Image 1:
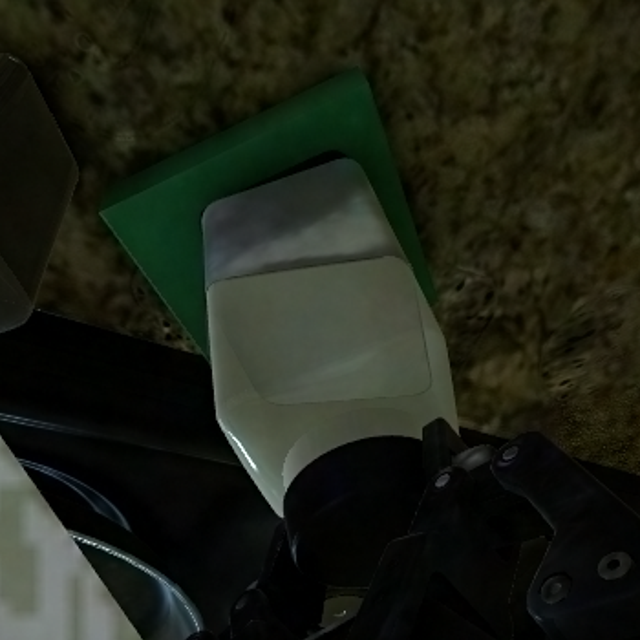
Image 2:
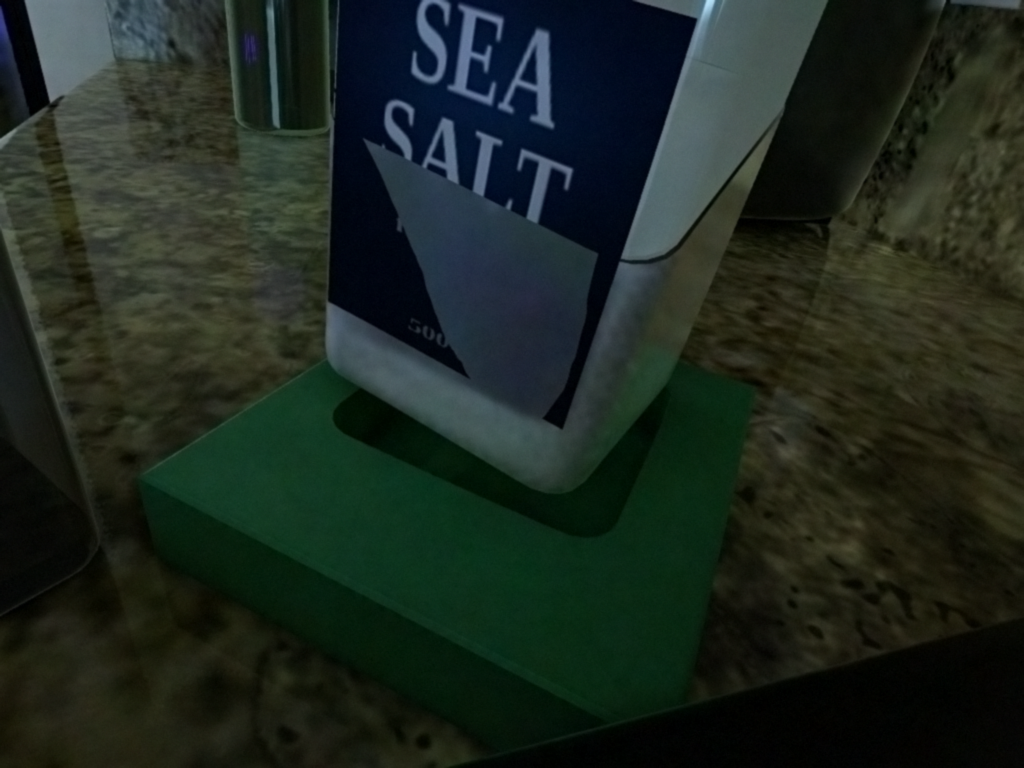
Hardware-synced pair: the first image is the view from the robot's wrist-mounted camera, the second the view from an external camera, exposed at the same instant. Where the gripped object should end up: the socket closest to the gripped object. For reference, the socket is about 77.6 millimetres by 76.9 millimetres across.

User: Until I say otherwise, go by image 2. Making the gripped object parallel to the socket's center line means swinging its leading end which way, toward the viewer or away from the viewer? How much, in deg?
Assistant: 0°
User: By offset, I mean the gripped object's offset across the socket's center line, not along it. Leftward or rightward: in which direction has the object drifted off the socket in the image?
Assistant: Leftward
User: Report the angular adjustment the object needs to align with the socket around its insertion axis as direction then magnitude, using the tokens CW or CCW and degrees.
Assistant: CCW 7
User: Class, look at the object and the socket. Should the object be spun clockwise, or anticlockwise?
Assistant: anticlockwise
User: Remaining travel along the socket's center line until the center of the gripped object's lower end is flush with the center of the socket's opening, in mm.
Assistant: 7.2 mm
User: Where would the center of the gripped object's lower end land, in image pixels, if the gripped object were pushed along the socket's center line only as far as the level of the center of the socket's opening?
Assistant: (504, 395)
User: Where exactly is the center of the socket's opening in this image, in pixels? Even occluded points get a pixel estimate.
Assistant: (516, 403)
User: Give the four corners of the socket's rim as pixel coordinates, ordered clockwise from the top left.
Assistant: (312, 423), (462, 312), (678, 386), (604, 550)
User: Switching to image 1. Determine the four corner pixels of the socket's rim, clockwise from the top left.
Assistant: (187, 215), (343, 141), (396, 281), (263, 338)
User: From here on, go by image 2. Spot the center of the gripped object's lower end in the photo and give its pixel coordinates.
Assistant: (507, 374)
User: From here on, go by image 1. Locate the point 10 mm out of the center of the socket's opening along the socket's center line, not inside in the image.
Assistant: (301, 260)
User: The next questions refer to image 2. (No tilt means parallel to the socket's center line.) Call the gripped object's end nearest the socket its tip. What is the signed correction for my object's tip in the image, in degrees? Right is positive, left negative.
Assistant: 4°
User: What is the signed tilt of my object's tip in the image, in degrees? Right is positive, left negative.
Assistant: -4°
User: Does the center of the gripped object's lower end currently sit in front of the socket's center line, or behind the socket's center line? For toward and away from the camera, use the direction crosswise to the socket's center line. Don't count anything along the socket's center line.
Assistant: Behind
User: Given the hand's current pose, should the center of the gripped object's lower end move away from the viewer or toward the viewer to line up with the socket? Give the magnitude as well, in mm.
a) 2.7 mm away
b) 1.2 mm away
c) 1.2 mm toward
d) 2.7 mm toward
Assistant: d
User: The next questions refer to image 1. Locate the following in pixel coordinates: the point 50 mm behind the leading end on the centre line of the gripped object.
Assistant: (317, 311)
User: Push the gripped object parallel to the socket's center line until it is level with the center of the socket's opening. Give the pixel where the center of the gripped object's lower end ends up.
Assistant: (298, 242)
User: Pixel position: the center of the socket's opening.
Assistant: (299, 250)
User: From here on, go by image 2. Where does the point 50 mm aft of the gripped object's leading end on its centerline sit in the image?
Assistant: (549, 198)
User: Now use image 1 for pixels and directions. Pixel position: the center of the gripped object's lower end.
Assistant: (299, 249)
